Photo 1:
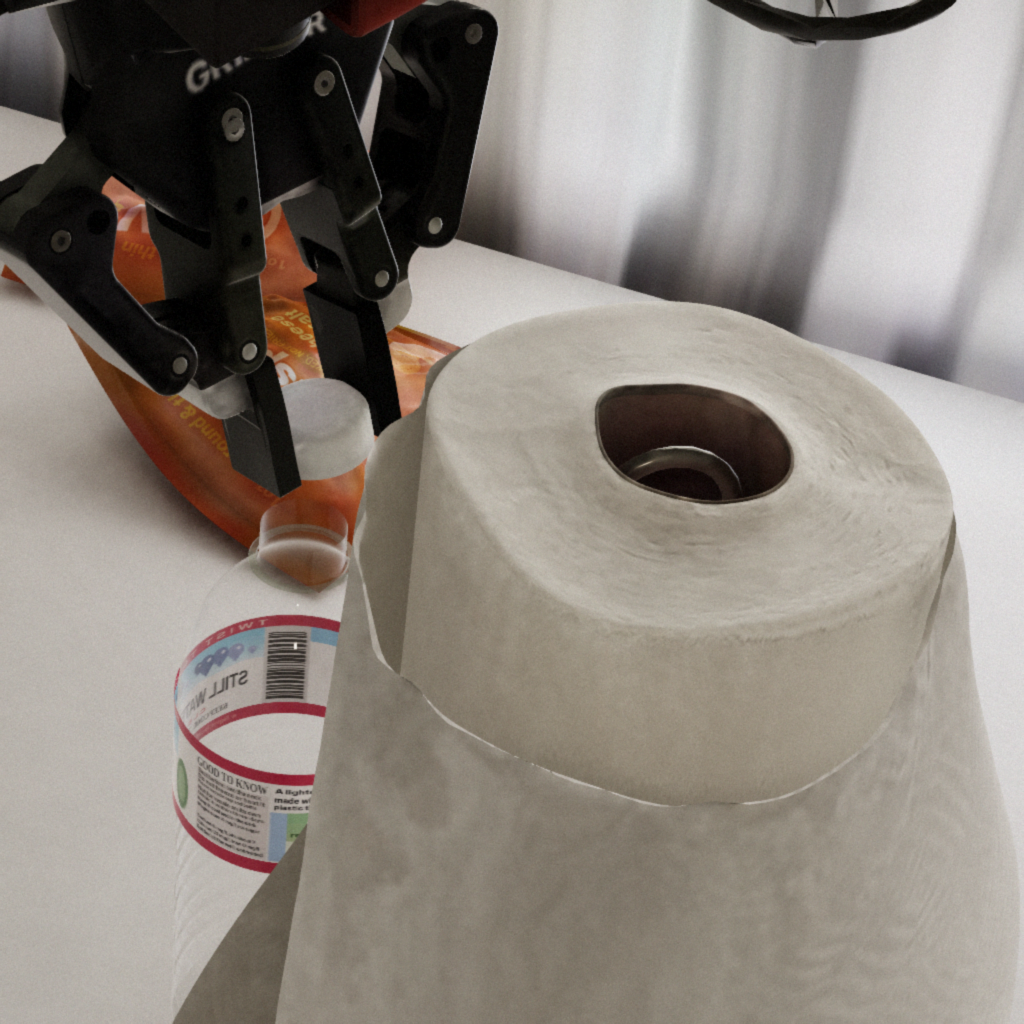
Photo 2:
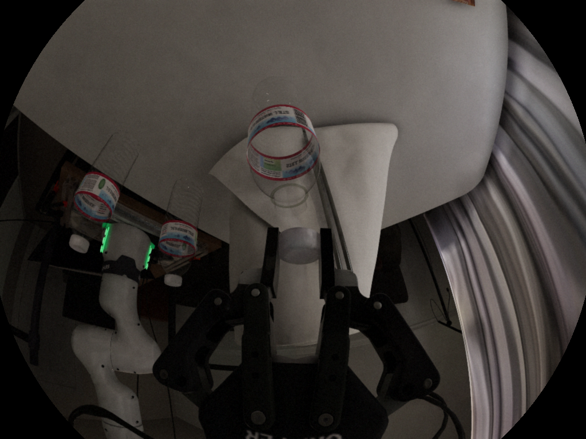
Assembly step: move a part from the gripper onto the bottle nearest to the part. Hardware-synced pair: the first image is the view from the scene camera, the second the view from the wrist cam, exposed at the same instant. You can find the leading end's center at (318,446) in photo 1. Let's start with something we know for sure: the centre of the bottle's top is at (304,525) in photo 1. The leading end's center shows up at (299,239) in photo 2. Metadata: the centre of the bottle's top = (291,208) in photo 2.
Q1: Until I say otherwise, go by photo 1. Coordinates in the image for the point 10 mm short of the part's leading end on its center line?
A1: (313,414)
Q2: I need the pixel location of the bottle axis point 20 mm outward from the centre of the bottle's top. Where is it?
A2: (307,462)
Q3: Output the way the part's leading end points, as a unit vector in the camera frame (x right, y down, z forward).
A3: [0.07, 0.77, 0.63]
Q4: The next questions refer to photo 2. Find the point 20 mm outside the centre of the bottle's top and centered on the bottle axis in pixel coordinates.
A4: (294,233)
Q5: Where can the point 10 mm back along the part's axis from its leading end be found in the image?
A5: (299,253)
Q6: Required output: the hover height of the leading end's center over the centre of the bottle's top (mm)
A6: 24.5 mm
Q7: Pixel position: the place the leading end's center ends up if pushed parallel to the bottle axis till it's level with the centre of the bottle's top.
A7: (294,208)
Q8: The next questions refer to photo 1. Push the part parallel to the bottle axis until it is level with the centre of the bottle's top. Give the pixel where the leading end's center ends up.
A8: (313,523)
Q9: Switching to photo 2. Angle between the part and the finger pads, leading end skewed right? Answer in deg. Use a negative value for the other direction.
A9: -1.0
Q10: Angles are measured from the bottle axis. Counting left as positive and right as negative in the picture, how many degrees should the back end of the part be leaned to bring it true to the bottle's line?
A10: -7.9°
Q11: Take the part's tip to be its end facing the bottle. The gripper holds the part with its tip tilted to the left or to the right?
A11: The tip is tilted to the right.
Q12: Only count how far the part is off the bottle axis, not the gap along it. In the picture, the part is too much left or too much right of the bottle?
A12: Too much right
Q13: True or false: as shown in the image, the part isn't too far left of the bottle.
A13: True
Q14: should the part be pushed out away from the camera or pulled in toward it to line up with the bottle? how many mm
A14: pulled in toward the camera, 0.7 mm
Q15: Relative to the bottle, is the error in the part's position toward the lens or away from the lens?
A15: Away from the lens
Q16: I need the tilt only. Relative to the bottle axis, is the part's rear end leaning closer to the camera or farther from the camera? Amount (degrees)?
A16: Closer, 5.6°
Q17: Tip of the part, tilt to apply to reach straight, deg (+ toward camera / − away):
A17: 5.6°
